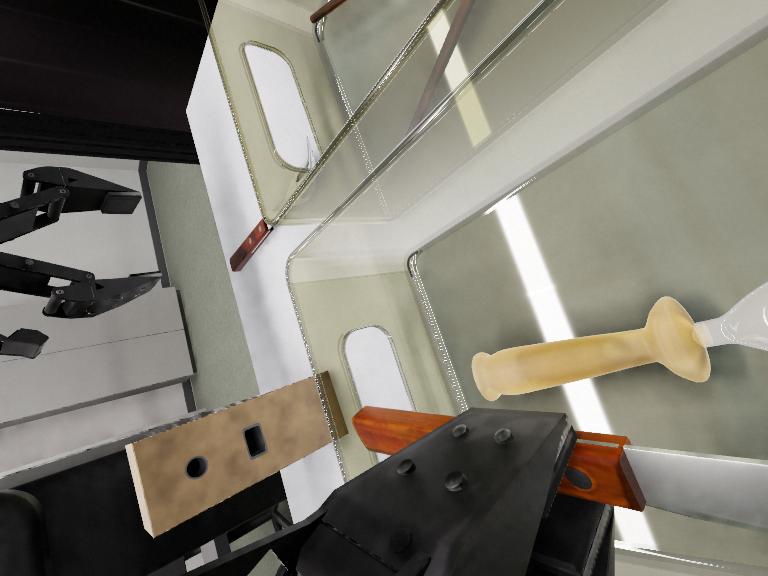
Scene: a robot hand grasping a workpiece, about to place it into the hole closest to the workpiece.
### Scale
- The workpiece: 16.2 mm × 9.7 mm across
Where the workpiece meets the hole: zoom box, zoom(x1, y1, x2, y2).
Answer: zoom(200, 290, 440, 530)
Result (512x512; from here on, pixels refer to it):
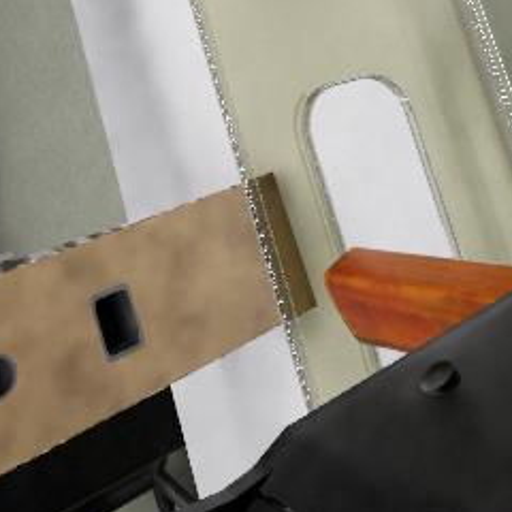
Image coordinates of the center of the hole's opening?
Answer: (117, 321)
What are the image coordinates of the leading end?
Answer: (354, 293)
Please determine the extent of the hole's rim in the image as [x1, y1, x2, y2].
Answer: [93, 287, 142, 357]
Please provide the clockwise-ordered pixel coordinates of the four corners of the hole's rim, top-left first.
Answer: (93, 301), (126, 287), (142, 341), (109, 357)
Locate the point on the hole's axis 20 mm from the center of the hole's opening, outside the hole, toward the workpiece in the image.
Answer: (141, 318)
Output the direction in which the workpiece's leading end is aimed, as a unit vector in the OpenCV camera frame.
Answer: [-0.59, 0.21, 0.78]
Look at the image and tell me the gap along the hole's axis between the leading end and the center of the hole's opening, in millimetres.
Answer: 124.7 mm
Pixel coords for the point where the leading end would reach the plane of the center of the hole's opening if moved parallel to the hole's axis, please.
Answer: (124, 321)
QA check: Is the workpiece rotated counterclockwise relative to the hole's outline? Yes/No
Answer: Yes
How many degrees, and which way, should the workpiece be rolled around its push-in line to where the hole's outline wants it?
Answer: 16° clockwise.
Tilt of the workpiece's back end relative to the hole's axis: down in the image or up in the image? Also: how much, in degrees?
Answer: Down, 9 degrees
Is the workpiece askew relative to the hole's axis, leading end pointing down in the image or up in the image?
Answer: Up
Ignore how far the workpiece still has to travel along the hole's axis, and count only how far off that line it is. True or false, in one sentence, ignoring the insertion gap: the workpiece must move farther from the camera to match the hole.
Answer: False, it must not move farther from the camera.
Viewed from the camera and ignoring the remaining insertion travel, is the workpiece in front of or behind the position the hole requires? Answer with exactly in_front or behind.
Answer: behind
